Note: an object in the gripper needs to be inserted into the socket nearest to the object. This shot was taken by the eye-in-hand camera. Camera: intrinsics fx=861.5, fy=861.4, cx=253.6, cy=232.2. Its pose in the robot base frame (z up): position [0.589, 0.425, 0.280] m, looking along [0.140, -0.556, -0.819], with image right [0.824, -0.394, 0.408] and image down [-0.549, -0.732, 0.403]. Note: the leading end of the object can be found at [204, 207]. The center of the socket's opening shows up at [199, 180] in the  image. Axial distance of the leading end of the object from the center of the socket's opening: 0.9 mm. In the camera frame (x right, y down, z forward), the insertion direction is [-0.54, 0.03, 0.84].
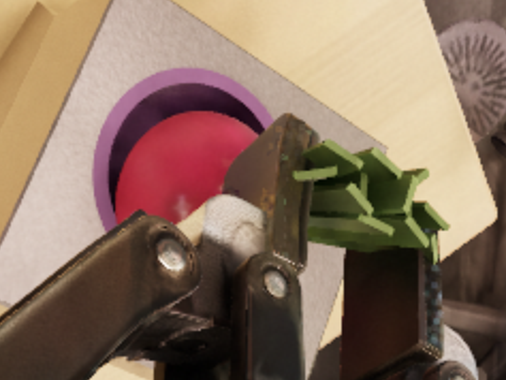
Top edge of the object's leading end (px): [191, 111]
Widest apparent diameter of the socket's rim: 196 px
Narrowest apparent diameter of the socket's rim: 170 px
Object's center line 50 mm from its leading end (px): [317, 198]
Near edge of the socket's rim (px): [108, 191]
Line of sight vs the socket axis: 30°
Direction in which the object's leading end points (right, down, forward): [-0.51, 0.01, 0.86]
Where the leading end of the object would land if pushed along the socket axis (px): [202, 208]

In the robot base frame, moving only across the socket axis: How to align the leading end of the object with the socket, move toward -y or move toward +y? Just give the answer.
+y

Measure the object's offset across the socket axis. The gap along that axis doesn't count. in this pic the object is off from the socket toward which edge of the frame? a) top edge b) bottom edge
b

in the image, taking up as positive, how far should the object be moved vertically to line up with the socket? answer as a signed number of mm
+7.1 mm

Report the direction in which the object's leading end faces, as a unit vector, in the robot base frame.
[-0.31, -0.29, -0.91]

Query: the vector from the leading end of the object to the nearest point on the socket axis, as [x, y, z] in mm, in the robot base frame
[3.0, 5.7, -2.9]

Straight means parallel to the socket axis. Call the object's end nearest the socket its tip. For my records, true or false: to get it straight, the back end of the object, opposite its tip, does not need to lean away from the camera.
False

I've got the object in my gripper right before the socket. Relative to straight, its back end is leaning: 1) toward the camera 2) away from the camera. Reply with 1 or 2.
1

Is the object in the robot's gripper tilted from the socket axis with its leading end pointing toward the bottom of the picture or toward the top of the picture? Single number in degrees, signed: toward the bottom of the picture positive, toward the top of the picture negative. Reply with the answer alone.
-1

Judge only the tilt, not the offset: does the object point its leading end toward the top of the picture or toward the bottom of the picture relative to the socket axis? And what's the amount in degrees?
Up, 1°

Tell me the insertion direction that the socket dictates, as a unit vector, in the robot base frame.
[-0.34, -0.27, -0.90]
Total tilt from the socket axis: 2°
